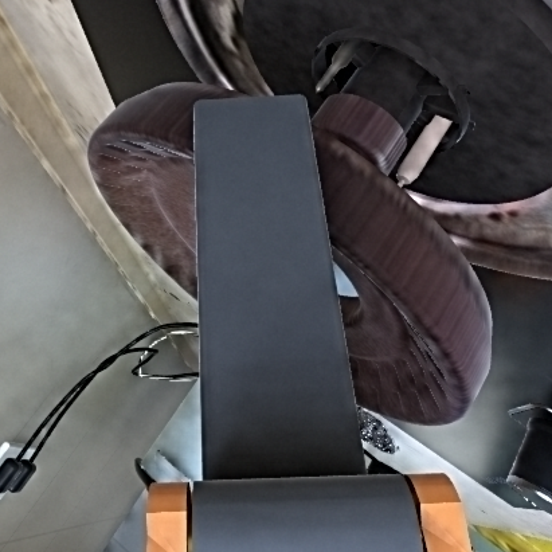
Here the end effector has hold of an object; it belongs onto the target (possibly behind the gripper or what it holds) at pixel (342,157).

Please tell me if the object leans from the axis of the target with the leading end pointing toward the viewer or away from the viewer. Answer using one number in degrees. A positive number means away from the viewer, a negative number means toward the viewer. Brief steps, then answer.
If it were straight, the object would be seen about 72° from end-on
It's seen about 68° from end-on
Its rear end leans 72 - 68 = 4° toward the viewer, so its leading end points away from the viewer
Answer: 4

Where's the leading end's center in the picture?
[288, 234]

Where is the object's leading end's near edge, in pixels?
[350, 146]

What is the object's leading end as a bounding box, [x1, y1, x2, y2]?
[133, 80, 493, 364]

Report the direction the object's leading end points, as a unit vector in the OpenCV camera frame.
[0.60, -0.71, 0.37]

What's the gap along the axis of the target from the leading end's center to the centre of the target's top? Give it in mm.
30.1 mm

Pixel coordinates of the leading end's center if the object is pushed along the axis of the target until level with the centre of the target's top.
[342, 157]
